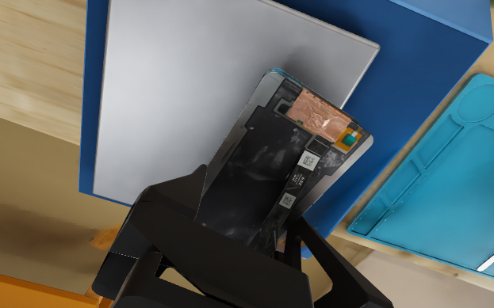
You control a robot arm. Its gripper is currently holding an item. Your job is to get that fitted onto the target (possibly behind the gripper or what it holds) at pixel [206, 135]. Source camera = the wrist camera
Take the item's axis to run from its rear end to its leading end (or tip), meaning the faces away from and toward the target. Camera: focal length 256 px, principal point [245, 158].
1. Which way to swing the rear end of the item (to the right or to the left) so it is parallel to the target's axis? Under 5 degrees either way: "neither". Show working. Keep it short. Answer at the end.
Leading end at [250, 197]
20 mm back along its center line: [249, 217]
If it were straight, that would be at [248, 218]
The difference has a component of 0.6 px to the right
At about 1.62 px/mm, that's 0.6 / 1.62 = 0.4 mm
Its rear end leans asin(0.4 / 20) = 1° that way, so its leading end points to the left
=> neither

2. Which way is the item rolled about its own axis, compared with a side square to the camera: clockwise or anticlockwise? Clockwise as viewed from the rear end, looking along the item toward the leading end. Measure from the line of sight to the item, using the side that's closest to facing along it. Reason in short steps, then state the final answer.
Across its leading end, its midline runs from [201, 172] to [294, 219]
Square to the camera, that would run from [196, 193] to [305, 200]
So it's rolled about 29° clockwise
=> Clockwise

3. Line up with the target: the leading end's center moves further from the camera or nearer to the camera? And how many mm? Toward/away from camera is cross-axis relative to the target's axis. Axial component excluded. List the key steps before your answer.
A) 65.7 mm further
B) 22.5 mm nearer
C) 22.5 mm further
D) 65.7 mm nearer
Leading end at [250, 197], target at [206, 135]
Gap along the axis ≈ 28.4 mm
Pushed straight on, it lands at [252, 173]
Its miss has a component of 25.6 px further from the camera
Scale that way ≈ 1.14 px/mm
Offset = 25.6 / 1.14 = 22.5 mm
=> B

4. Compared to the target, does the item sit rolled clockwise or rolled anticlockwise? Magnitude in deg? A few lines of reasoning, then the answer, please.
Across its leading end, its midline runs from [201, 172] to [294, 219]
Matched to the target, that would run from [198, 179] to [299, 214]
So it's rolled about 10° clockwise
=> 10 degrees clockwise

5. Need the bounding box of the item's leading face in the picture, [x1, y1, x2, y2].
[157, 62, 379, 276]

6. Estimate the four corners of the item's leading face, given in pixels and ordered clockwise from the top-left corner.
[271, 62], [379, 134], [238, 276], [157, 242]

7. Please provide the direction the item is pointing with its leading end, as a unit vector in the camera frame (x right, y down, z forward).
[0.05, -0.50, 0.86]

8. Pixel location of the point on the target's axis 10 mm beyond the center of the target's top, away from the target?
[204, 142]
